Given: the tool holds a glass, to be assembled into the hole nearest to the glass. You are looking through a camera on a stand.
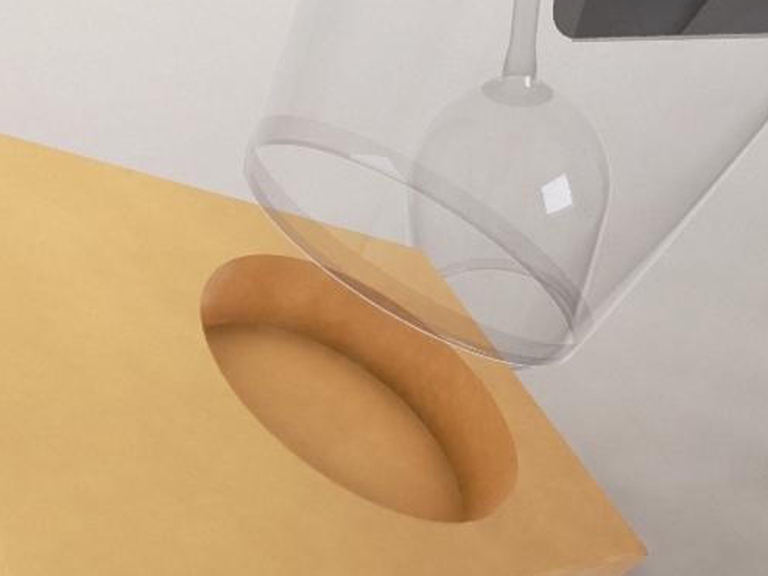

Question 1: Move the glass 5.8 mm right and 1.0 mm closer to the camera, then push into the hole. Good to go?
Not yet. Tilt the glass's rear end 5 deg right, pivoting on its leading end. Then make that move, and push it straight in.
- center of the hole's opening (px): (374, 376)
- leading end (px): (419, 249)
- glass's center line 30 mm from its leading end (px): (538, 44)
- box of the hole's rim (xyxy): [200, 254, 518, 521]
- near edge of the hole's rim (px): (312, 468)
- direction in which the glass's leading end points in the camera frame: [-0.50, 0.73, 0.47]
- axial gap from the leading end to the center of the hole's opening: 20.2 mm
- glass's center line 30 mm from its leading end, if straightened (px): (557, 58)
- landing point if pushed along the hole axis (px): (345, 351)
